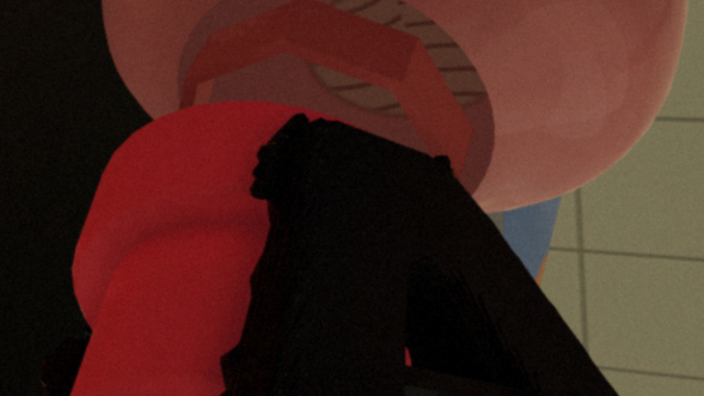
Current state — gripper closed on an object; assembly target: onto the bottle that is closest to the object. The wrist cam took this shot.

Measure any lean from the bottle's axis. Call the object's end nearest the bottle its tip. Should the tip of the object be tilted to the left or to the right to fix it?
The tip should be tilted to the right.

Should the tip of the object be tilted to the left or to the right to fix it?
The tip should be tilted to the right.

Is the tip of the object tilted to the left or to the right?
The tip is tilted to the left.

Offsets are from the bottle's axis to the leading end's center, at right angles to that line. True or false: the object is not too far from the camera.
False

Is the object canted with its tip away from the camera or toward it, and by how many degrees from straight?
Tip toward the camera, 3°

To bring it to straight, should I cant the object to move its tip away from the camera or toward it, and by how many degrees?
Tip away from the camera, 3°

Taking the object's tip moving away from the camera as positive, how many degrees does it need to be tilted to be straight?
3°
